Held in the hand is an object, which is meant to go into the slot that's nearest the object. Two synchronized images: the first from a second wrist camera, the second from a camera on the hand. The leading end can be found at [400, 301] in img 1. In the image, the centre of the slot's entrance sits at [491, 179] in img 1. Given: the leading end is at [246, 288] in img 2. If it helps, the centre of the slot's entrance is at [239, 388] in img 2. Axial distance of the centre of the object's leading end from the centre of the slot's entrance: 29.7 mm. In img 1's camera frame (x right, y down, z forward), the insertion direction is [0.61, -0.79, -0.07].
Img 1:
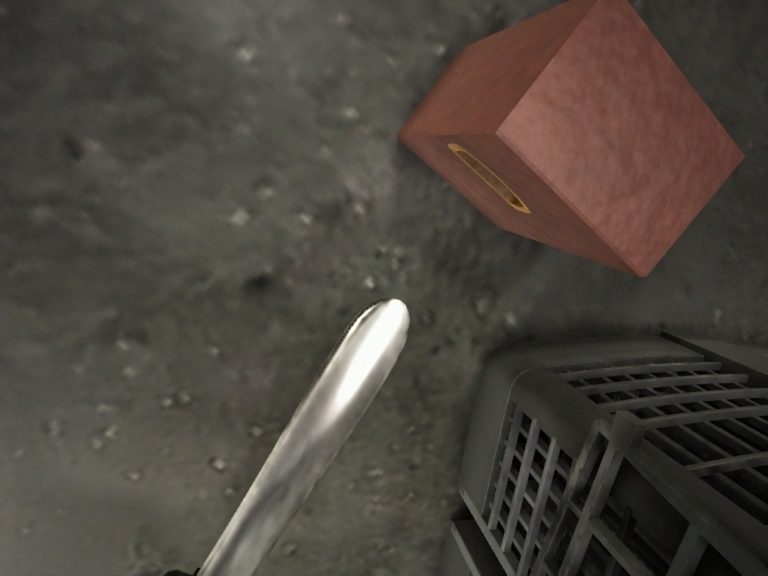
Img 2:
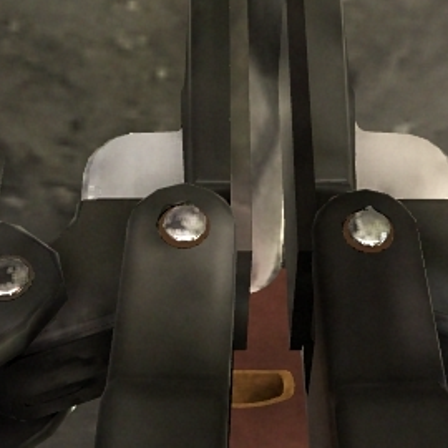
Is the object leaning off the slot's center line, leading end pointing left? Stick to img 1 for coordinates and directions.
yes

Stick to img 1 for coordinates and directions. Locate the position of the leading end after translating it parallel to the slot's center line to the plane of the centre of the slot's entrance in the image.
[495, 179]

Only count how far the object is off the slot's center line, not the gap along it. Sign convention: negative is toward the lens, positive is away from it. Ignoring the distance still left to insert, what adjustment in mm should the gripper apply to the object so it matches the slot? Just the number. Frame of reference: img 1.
1.6

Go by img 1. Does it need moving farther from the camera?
Yes.

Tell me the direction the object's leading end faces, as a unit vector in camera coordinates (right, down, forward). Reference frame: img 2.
[-0.06, 0.67, 0.74]

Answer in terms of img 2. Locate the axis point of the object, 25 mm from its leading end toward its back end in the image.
[251, 209]

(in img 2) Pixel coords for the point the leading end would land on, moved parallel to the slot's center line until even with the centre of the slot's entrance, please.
[240, 395]

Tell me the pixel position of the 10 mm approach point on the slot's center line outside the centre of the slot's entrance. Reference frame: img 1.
[459, 220]

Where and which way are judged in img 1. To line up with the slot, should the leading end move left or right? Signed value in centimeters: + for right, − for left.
-0.05

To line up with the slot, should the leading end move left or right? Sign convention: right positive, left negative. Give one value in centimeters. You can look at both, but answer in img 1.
-0.05

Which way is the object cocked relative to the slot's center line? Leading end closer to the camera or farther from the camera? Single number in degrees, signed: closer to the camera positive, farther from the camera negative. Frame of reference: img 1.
-11.1

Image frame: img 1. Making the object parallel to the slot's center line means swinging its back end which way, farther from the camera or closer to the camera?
farther

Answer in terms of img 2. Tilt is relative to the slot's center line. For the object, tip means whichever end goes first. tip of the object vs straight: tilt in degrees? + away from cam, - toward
+12.3°

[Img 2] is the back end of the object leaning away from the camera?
no
